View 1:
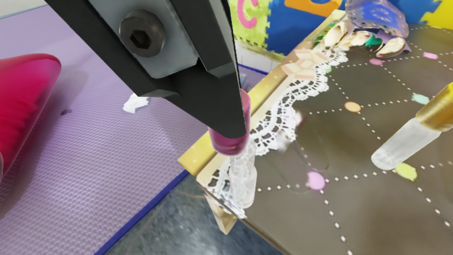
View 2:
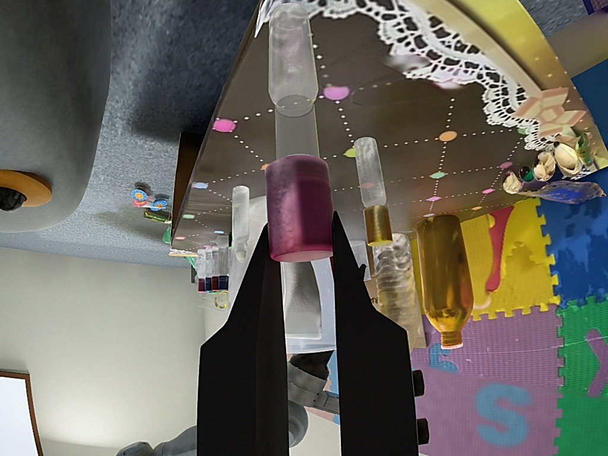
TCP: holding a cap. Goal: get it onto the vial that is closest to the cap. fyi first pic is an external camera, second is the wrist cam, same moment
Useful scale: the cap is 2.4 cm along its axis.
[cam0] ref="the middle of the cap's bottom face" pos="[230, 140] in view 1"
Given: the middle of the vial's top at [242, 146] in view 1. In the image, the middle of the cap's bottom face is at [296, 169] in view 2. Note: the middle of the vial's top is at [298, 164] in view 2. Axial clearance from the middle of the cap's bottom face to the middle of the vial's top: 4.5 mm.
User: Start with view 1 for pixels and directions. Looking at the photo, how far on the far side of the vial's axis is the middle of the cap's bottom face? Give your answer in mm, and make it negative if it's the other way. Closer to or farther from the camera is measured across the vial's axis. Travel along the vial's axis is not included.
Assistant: 0.4
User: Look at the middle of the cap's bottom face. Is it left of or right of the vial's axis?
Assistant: Left
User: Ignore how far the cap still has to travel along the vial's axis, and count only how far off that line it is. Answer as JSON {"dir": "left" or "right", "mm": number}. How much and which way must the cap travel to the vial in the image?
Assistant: {"dir": "right", "mm": 5.5}
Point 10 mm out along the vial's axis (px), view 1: [242, 133]
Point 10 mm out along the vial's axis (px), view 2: [300, 196]
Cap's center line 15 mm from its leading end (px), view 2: [301, 223]
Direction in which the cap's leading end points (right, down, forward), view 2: [-0.09, -0.96, 0.27]
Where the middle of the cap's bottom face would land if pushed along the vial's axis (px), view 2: [295, 155]
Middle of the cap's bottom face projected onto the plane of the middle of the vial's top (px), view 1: [230, 145]
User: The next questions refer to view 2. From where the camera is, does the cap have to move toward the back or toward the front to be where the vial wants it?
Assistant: back
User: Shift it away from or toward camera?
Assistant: Away
